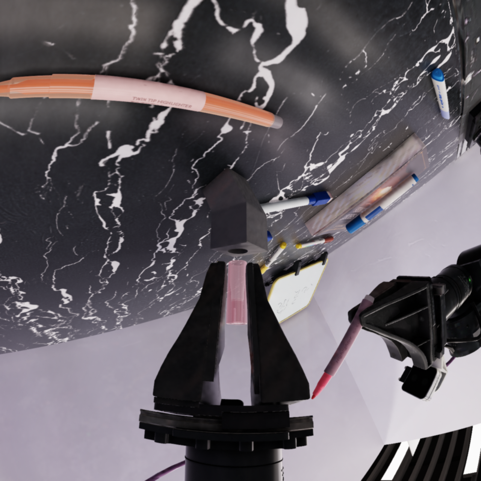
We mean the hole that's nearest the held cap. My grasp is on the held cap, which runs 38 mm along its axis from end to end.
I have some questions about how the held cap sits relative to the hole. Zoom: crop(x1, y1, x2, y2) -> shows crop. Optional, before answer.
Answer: crop(180, 220, 310, 350)
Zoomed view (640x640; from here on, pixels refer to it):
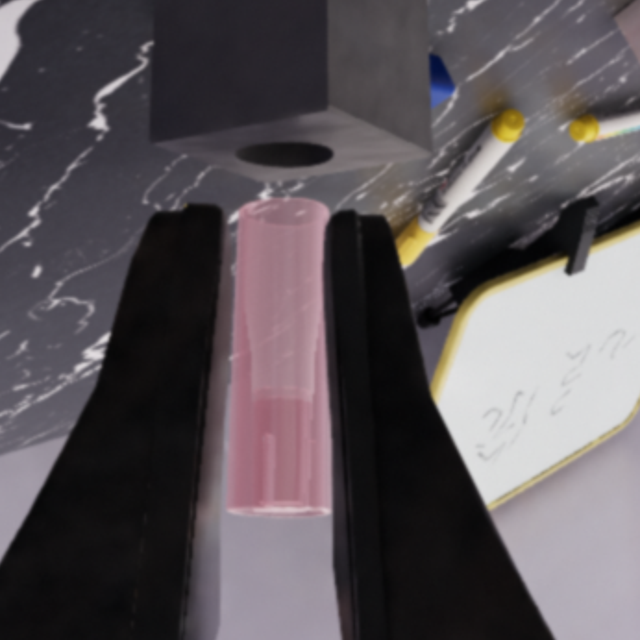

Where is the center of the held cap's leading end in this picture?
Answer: [285, 212]

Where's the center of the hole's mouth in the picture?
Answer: [285, 155]

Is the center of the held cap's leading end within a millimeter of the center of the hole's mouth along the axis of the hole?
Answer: no

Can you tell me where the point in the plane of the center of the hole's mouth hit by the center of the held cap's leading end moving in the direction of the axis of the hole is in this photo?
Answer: [285, 141]

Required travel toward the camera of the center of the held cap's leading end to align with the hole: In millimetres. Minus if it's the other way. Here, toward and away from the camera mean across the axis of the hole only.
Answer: -7.2

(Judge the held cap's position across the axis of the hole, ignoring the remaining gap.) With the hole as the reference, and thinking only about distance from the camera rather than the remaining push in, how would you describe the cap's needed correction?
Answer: Further from the camera

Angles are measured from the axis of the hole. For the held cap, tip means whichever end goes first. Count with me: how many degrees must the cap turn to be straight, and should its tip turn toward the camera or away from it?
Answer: 7.2 degrees, toward the camera.

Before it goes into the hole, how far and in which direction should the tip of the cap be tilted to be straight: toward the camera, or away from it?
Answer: 7.2° toward the camera

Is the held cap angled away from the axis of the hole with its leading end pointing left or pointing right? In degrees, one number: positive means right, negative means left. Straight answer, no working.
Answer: +0.8
